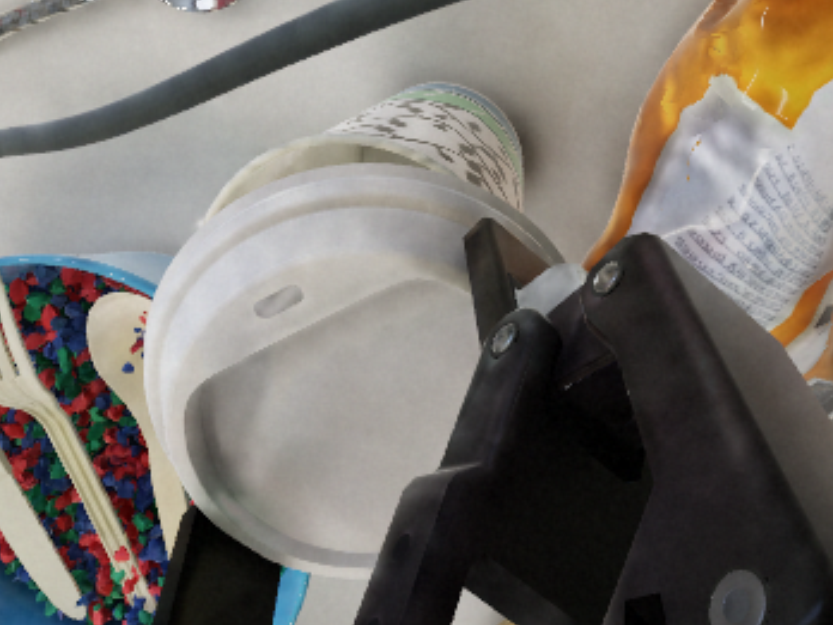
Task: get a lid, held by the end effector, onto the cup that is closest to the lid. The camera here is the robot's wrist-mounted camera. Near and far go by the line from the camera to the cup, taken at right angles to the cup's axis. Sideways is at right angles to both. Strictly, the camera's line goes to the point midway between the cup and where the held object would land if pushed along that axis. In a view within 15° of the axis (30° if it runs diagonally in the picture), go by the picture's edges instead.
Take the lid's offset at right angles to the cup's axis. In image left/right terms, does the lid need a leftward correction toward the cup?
Yes
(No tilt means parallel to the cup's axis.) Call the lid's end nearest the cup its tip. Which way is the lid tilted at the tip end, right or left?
Left
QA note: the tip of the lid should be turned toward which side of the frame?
Right
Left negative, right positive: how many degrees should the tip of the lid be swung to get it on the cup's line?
16°
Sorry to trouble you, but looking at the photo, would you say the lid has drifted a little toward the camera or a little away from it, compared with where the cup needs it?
toward
